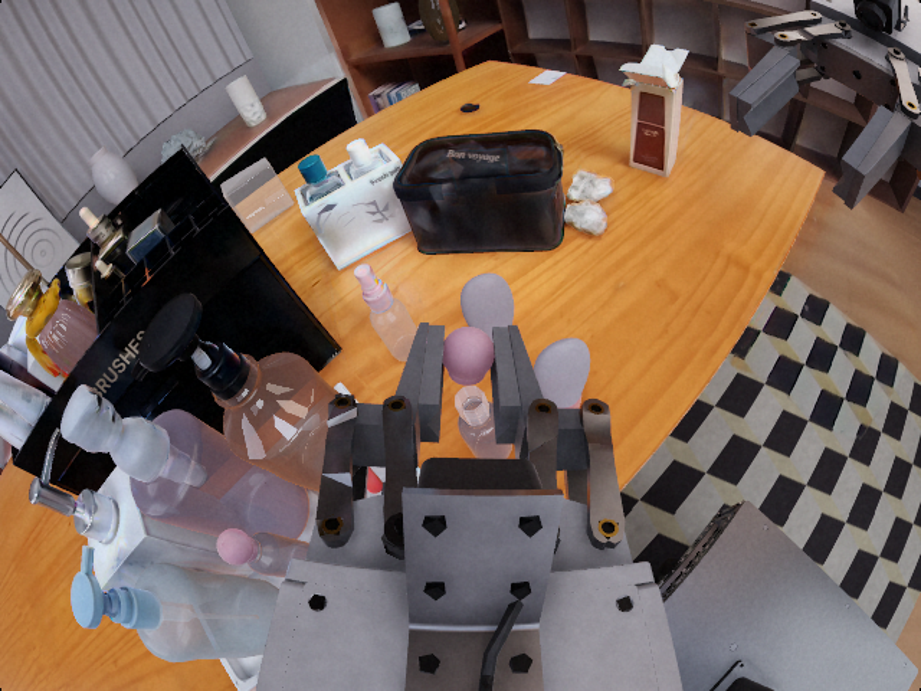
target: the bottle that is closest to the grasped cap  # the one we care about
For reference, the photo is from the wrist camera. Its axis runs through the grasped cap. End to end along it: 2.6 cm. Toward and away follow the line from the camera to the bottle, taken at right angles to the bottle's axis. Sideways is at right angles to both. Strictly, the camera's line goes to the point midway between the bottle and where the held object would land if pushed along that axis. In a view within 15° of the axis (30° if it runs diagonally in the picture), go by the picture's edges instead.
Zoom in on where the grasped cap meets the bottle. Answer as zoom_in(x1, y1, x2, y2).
zoom_in(410, 310, 560, 460)
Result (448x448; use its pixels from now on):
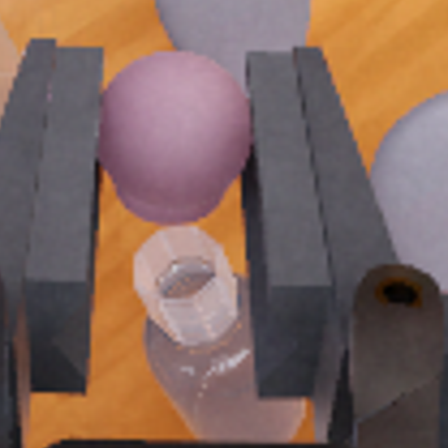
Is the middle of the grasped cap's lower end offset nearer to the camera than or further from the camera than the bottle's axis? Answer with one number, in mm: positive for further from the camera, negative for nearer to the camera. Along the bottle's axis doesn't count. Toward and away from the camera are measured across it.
-4.3
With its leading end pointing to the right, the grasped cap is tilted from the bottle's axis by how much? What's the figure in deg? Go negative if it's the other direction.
-16.4
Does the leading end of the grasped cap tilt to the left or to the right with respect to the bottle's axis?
Left
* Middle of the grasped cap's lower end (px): [170, 180]
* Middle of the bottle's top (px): [176, 264]
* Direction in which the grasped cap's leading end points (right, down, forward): [-0.03, 0.66, 0.75]
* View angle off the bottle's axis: 27.8°
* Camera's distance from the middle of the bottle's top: 23.2 cm
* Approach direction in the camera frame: [0.22, 0.53, 0.82]
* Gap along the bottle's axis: 36.6 mm
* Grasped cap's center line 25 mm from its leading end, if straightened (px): [135, 100]
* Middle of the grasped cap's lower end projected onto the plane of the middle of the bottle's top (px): [209, 270]
